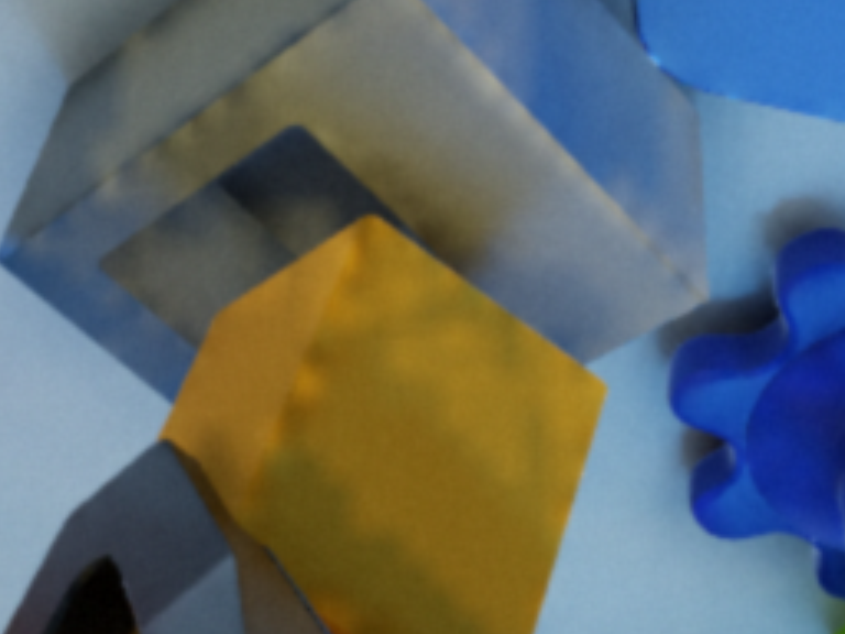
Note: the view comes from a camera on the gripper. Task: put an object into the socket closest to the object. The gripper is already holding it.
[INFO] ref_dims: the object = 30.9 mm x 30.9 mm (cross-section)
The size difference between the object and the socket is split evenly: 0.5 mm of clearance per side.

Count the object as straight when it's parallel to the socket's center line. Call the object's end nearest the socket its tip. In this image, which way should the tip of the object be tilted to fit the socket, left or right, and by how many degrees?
Left, 10 degrees
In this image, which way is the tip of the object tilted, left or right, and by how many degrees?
Right, 10 degrees
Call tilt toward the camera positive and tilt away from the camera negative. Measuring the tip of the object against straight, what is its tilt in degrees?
+14°
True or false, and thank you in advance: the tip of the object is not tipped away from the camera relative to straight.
True
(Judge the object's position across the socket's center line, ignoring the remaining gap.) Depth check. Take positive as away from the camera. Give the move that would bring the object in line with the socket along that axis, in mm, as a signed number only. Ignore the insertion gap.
+5.7
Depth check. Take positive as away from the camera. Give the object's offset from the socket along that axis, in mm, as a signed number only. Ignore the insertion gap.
-5.7
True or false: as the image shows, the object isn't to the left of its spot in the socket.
True
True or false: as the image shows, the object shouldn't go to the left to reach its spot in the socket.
False
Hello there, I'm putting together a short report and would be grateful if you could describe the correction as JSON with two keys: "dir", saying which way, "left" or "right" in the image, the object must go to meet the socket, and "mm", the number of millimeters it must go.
{"dir": "left", "mm": 13.0}
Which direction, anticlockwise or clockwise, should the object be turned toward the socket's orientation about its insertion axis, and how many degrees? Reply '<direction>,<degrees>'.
clockwise,10
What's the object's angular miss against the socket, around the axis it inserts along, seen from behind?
10 degrees counterclockwise
